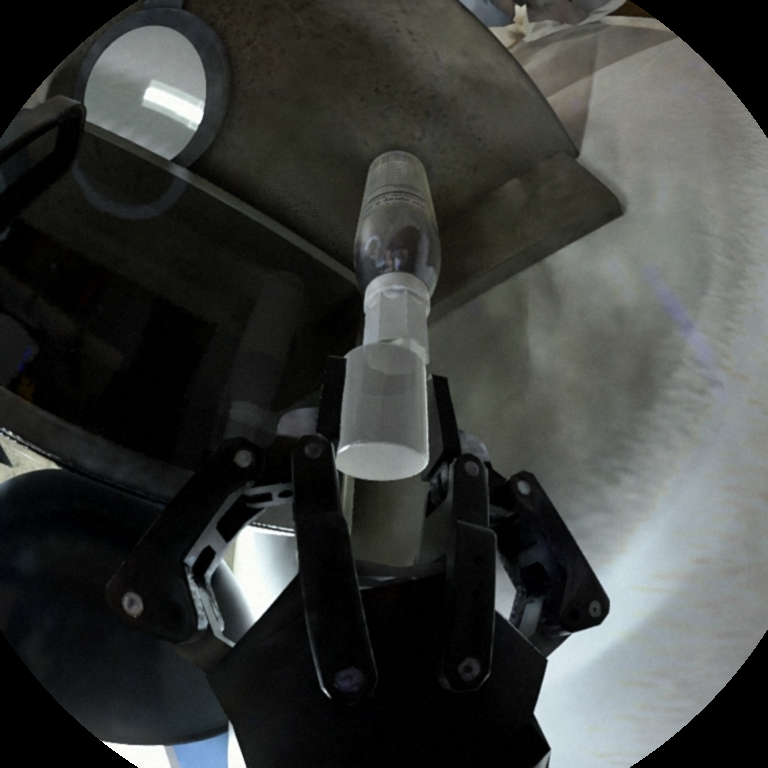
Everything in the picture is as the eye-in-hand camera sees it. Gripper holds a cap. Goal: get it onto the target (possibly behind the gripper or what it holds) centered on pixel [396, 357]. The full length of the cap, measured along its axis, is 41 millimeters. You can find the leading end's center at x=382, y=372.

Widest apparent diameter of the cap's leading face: 86 px
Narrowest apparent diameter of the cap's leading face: 55 px
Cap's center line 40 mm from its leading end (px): x=380, y=462
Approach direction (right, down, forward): [0.03, -0.86, 0.52]
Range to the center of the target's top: 13.7 cm
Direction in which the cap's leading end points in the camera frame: [0.02, -0.79, 0.61]
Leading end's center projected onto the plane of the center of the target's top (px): x=382, y=355
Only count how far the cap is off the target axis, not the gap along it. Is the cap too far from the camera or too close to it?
Too close to the camera, by 1 mm.
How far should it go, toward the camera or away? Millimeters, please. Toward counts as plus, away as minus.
-1 mm
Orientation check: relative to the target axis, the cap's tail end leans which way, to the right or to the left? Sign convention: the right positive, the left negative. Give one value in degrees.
1
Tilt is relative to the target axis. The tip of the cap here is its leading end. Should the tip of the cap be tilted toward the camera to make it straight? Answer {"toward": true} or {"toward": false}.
{"toward": true}
